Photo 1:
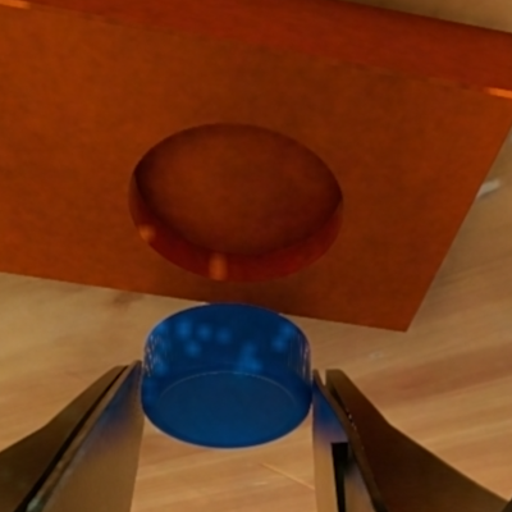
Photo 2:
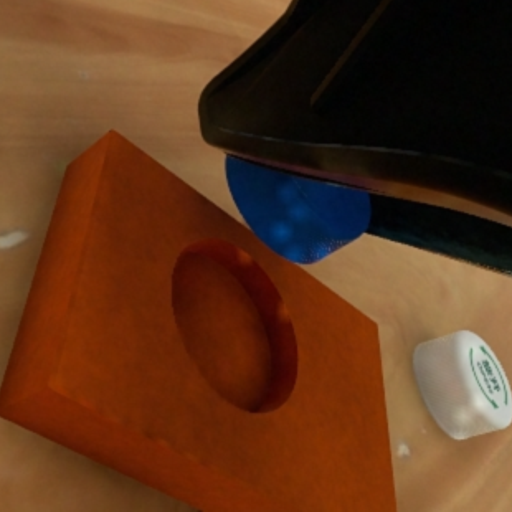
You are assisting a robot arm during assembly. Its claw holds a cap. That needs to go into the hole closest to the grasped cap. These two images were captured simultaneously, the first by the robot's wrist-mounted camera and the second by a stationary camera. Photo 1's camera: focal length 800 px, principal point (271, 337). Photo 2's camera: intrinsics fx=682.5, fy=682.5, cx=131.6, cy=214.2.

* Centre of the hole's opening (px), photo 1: (235, 211)
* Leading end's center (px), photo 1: (227, 354)
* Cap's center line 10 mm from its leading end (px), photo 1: (226, 401)
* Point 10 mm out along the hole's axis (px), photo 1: (231, 254)
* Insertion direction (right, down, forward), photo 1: [0.05, -0.80, 0.60]
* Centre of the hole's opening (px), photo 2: (238, 321)
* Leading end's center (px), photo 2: (279, 198)
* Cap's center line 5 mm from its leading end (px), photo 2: (297, 186)
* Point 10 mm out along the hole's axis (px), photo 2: (277, 303)
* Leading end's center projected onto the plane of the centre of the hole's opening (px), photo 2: (234, 223)
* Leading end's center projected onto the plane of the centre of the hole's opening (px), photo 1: (233, 302)
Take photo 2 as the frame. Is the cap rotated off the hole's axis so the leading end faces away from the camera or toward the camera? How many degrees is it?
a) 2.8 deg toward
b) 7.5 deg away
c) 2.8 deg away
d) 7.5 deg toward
c
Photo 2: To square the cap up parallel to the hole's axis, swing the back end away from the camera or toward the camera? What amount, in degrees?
Away, 2.8 deg
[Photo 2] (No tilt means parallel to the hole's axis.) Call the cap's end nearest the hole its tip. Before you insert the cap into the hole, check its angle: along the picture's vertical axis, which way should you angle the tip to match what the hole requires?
Up
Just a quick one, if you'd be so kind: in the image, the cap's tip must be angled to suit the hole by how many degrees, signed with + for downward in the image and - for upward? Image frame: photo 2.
-2.8°
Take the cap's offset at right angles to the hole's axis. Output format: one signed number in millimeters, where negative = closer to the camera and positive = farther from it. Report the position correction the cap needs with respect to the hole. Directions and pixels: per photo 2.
-15.6
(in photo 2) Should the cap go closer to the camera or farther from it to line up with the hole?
Closer
